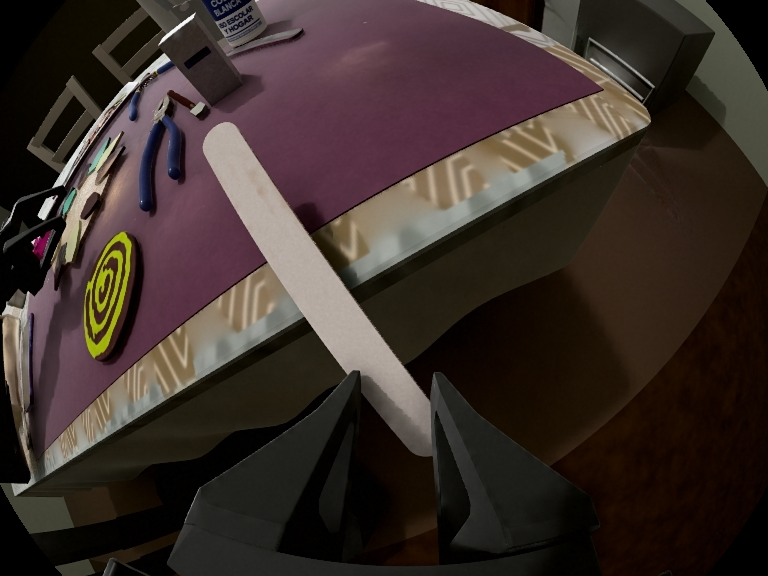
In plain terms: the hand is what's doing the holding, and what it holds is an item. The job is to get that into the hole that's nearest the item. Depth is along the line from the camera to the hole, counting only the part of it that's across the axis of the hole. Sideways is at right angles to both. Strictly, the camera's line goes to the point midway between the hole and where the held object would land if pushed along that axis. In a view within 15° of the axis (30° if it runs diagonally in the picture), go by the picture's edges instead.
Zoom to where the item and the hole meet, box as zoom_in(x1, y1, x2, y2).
zoom_in(70, 0, 380, 310)
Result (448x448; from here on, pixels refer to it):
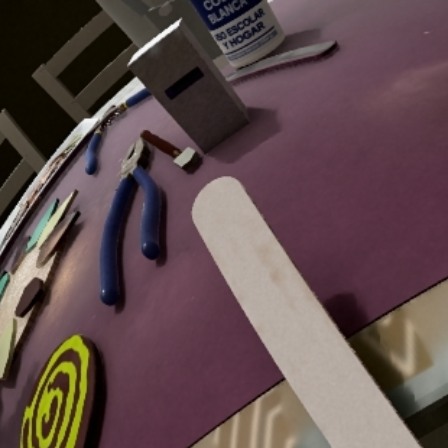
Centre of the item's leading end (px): (209, 187)
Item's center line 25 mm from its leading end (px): (237, 236)
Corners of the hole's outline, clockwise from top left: (165, 91), (196, 67), (203, 76), (172, 99)
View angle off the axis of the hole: 17°
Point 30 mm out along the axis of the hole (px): (182, 97)
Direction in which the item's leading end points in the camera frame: [-0.58, -0.81, -0.01]

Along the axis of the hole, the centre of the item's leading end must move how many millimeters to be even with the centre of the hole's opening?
Can't tell exactly at this size: roughly 141 to 172 mm. A closer look would settle it.
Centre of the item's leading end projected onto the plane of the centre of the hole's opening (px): (204, 69)

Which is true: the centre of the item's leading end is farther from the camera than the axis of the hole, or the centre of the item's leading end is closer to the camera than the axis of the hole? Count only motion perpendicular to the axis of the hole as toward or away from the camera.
Closer

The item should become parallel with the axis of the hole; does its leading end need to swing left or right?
Right

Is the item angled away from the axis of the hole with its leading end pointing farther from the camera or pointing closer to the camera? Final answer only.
Closer

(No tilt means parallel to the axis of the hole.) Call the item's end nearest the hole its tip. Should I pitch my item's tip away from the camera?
Yes.
